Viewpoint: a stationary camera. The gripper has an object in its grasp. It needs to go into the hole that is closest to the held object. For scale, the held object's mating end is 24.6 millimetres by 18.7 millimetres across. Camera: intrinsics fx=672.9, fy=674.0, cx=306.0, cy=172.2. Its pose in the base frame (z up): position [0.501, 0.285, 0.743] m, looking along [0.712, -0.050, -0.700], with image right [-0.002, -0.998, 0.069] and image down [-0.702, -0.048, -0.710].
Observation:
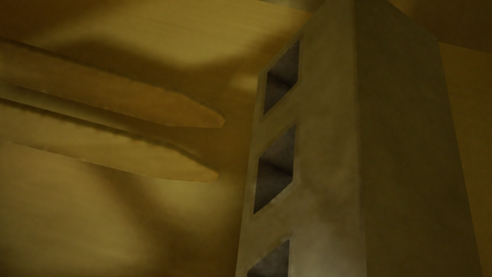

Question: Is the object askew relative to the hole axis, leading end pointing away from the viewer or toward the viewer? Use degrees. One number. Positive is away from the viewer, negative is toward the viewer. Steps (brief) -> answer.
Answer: If it were straight, the object would be seen about 72° from end-on
It's seen about 79° from end-on
Its tail end leans 79 - 72 = 7° away from the viewer, so its leading end points toward the viewer
Final answer: -7

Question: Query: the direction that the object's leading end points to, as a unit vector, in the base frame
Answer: [0.06, -0.94, -0.34]

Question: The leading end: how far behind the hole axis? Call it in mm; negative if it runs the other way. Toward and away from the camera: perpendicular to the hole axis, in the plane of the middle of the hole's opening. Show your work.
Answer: Leading end at (220, 147), hole at (274, 168)
Gap along the axis ≈ 15.0 mm
Pushed straight in, it lands at (257, 167)
Its miss has a component of 15.2 px away from the viewer
Scale that way ≈ 1.18 px/mm
Offset = 15.2 / 1.18 = 12.9 mm
Final answer: +12.9

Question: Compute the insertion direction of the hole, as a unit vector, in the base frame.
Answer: [0.00, -0.83, -0.56]

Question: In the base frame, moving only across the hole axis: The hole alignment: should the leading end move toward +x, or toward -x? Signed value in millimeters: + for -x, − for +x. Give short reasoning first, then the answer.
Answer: Move toward the bottom of the picture ≈ -2.5 mm, along [-0.63, 0.44, -0.64]
Move away from the viewer ≈ -12.9 mm, along [0.78, 0.36, -0.52]
x: -2.5 × -0.63 + -12.9 × 0.78 = -8.5 mm
Final answer: +8.5

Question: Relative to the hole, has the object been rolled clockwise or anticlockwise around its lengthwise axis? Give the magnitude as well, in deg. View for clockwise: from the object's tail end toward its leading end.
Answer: clockwise, 9 degrees

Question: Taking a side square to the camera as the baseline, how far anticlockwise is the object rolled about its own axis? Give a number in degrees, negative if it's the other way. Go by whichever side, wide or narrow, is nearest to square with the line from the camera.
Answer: +36

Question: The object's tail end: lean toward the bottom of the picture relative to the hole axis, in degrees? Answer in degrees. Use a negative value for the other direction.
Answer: +13

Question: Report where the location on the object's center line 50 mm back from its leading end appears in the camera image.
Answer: (62, 105)

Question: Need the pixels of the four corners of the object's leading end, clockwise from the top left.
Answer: (227, 111), (219, 173), (213, 184), (220, 123)

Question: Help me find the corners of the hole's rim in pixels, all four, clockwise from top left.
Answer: (259, 156), (295, 122), (292, 182), (253, 216)

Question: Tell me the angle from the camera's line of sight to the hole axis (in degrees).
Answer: 67 degrees

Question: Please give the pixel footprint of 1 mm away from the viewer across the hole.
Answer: 1.2

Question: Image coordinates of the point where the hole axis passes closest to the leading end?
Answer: (235, 147)
